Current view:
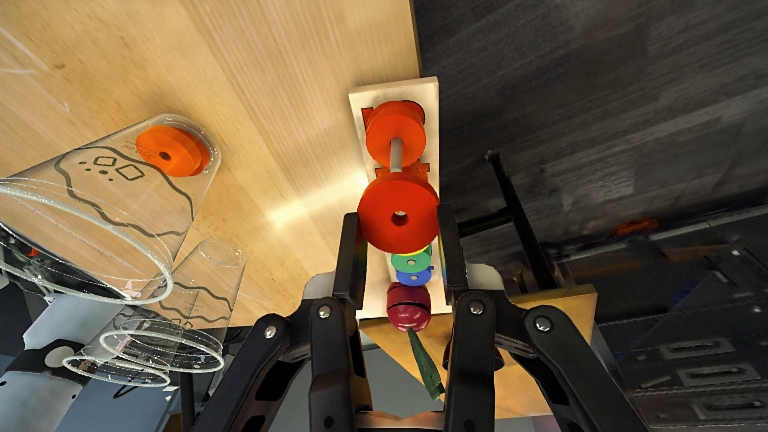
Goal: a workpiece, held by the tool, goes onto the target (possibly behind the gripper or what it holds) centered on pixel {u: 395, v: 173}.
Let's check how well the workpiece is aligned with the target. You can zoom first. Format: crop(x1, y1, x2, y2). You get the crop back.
crop(340, 140, 470, 270)
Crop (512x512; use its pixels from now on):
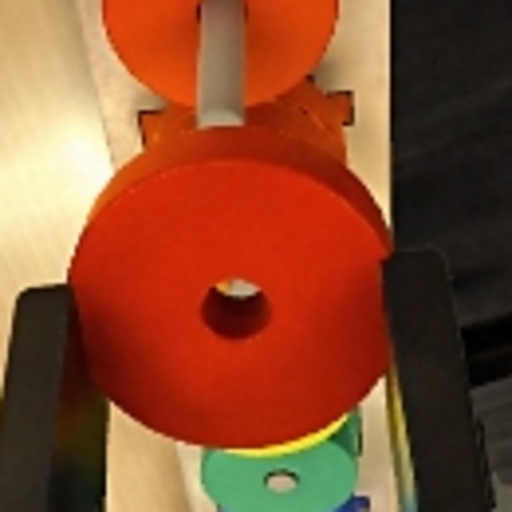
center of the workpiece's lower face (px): (234,272)
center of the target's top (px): (220,131)
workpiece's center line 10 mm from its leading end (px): (231,315)
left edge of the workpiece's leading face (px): (79,267)
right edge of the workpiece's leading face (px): (394,278)
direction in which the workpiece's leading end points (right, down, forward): [0.09, -0.49, 0.87]
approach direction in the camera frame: [0.05, -0.70, 0.71]
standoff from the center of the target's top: 28 mm
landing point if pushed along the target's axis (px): (236,131)
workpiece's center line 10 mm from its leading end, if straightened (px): (234,334)
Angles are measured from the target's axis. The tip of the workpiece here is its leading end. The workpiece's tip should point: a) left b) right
a
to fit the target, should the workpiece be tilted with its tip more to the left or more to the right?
left
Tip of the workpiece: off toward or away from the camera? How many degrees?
Away, 15°
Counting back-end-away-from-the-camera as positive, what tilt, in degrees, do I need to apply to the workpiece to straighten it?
15 degrees
